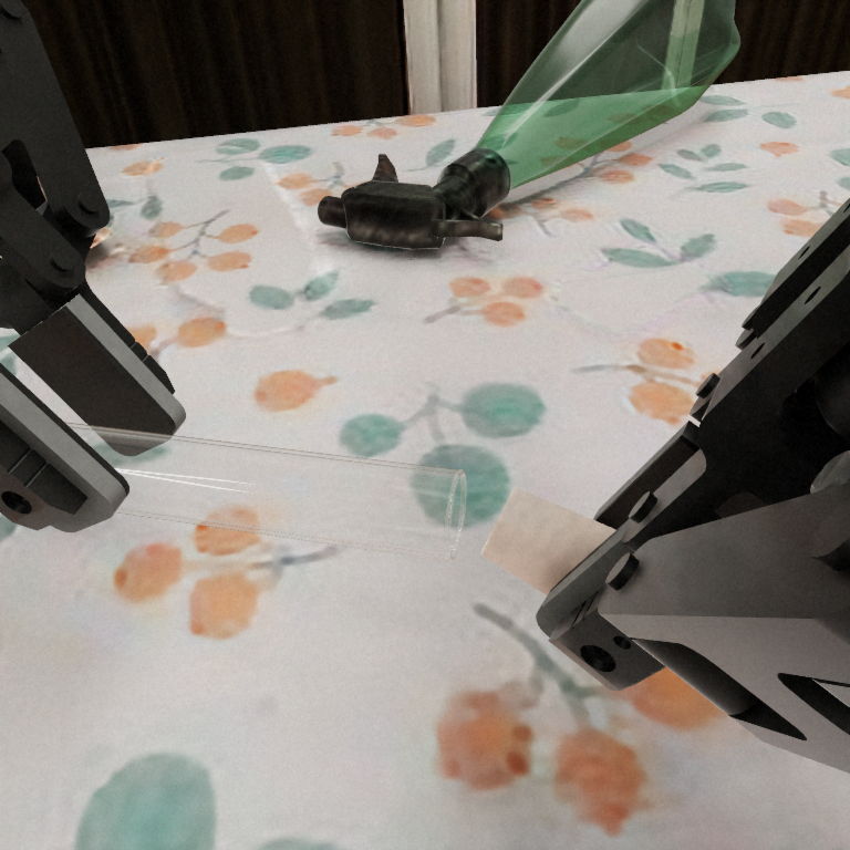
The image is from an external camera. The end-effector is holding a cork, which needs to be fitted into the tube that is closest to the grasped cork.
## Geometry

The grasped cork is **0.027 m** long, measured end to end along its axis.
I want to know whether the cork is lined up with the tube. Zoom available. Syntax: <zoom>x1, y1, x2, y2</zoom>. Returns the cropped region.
<zoom>360, 420, 590, 650</zoom>
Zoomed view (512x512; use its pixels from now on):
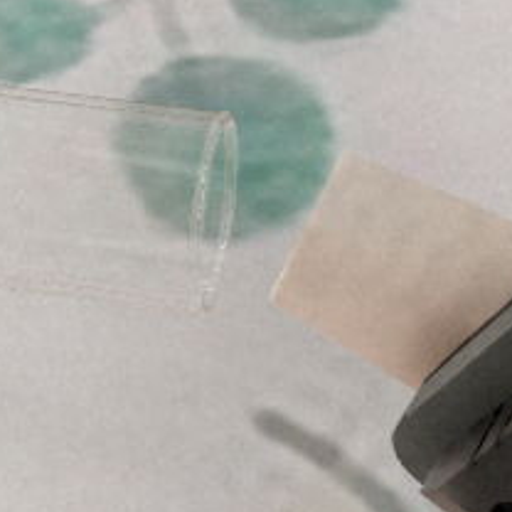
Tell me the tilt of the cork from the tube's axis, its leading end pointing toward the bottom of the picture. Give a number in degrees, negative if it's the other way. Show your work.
Leading end at (306, 223)
10 mm back along its center line: (403, 274)
If it were straight, that would be at (414, 238)
The difference has a component of 37.2 px toward the bottom of the picture
At about 10.92 px/mm, that's 37.2 / 10.92 = 3.4 mm
Its rear end leans asin(3.4 / 10) = 20° that way, so its leading end points toward the top of the picture
So: -20
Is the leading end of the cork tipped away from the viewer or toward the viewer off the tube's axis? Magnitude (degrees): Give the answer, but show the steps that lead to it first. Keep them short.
If it were straight, the cork would be seen about 85° from end-on
It's seen about 90° from end-on
Its rear end leans 90 - 85 = 5° away from the viewer, so its leading end points toward the viewer
So: 5° toward
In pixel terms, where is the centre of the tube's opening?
(219, 214)
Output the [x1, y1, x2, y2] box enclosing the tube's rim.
[201, 124, 236, 306]
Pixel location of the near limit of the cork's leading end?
(304, 226)
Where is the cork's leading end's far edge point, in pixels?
(307, 221)
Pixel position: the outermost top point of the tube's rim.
(231, 124)
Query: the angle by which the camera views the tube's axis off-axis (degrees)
82
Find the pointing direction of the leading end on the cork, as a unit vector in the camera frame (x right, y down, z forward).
[-0.88, -0.45, 0.15]
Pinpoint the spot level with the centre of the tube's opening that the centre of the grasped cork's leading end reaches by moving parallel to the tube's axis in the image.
(219, 212)
